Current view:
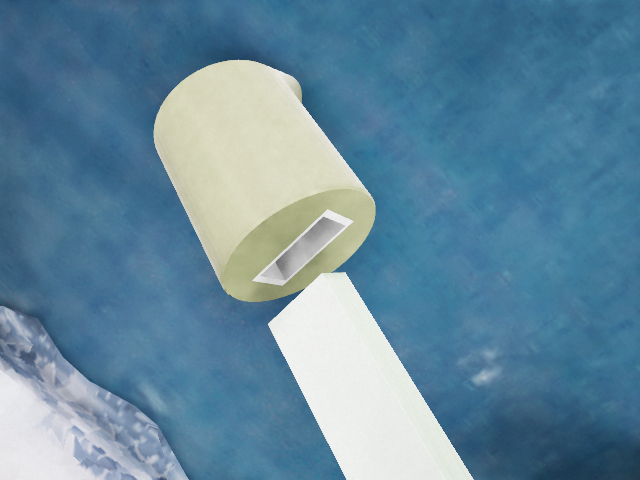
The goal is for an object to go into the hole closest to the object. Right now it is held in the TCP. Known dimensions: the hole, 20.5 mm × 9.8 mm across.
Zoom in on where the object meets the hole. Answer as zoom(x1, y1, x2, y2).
zoom(90, 90, 480, 480)
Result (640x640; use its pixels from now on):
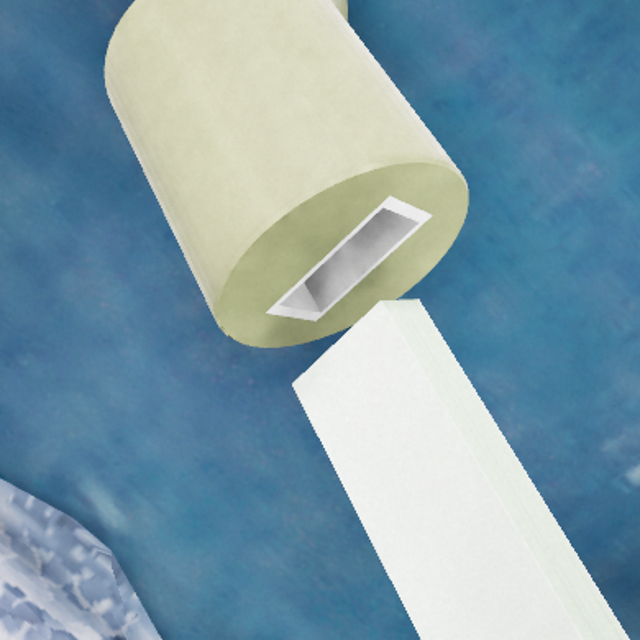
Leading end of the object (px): (354,342)
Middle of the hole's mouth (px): (349,263)
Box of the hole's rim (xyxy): [278, 207, 420, 312]
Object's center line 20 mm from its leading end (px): (431,478)
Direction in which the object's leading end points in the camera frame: [-0.48, -0.78, 0.41]
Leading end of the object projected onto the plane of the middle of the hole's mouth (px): (320,282)
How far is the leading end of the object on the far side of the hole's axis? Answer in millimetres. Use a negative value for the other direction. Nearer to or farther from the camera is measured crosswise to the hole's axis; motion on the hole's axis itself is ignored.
+0.4
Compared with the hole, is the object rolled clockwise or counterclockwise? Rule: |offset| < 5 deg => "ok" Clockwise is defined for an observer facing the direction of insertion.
Counterclockwise
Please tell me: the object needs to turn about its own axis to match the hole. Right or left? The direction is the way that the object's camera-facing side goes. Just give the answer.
Right
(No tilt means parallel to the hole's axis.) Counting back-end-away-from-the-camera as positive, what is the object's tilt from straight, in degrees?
3 degrees
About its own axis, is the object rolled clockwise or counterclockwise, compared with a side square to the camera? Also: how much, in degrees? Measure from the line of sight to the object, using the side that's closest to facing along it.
Counterclockwise, 36 deg
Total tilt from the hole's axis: 4 deg
